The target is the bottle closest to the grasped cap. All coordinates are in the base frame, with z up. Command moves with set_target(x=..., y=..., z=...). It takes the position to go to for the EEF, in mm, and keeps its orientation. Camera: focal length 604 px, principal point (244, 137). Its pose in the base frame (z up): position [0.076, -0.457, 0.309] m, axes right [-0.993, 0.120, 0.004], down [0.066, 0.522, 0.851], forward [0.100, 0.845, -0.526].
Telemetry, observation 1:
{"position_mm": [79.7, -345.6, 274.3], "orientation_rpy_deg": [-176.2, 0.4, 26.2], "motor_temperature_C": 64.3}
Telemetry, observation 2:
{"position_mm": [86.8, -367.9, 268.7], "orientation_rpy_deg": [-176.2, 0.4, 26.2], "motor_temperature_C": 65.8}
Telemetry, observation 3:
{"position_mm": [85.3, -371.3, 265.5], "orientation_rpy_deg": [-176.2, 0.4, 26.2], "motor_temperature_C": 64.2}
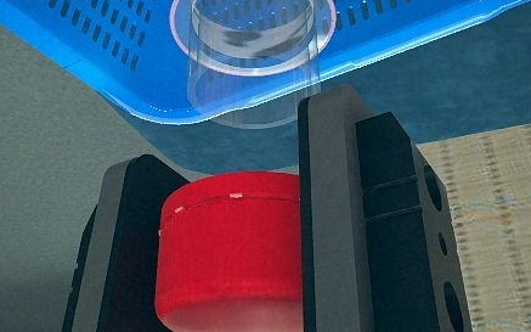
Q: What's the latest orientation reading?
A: [-176.2, 0.4, 26.2]

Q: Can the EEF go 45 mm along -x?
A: set_target(x=40.3, y=-371.3, z=265.5)

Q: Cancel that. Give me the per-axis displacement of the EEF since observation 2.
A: [-1.5, -3.4, -3.2]

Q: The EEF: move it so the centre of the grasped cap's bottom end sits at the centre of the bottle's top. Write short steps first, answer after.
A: Now at [85.3, -371.3, 265.5]
Move by [0.8, 2.7, -26.3]
x: 85.3 + 0.8 = 86.1
y: -371.3 + 2.7 = -368.6
z: 265.5 - 26.3 = 239.2
Answer: set_target(x=86.1, y=-368.6, z=239.2)
